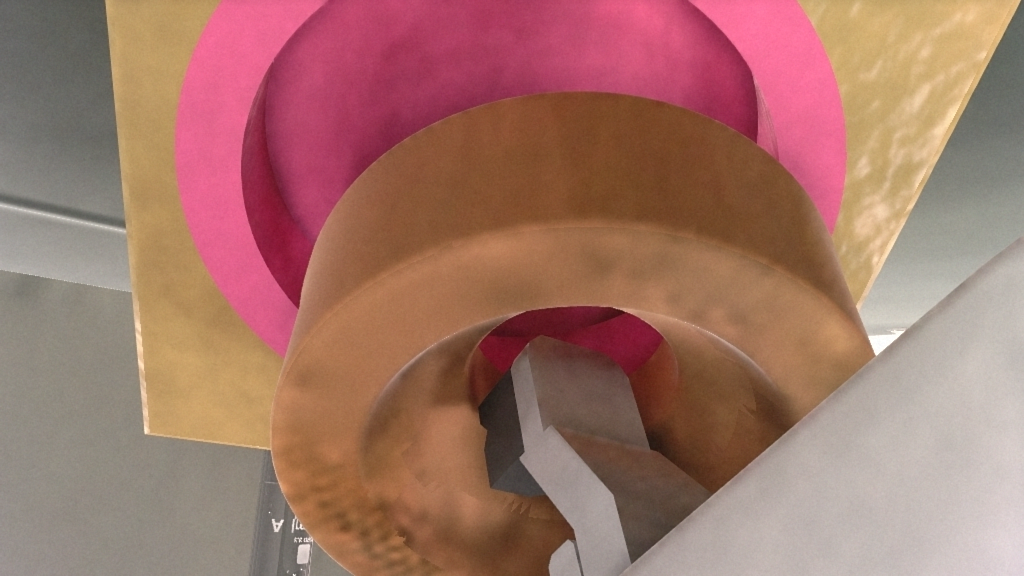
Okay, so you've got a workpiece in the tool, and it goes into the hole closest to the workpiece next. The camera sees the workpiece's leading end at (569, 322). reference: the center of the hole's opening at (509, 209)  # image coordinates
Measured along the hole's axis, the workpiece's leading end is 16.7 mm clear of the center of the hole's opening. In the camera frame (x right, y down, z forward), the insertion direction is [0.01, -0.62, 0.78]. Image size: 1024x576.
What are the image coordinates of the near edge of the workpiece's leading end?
(571, 85)
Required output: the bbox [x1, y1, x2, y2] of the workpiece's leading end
[307, 86, 836, 488]
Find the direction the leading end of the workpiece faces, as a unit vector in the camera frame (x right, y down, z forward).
[0.01, -0.63, 0.77]
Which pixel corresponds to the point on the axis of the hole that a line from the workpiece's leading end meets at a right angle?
(507, 272)
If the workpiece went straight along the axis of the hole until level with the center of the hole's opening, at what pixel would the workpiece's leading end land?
(565, 257)
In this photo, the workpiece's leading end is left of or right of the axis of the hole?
right
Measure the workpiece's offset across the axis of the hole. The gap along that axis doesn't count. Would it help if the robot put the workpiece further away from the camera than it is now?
No
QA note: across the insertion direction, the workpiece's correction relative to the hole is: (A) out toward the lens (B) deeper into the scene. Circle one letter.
A
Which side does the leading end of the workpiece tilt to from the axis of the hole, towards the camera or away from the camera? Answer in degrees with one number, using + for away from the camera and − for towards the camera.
-1
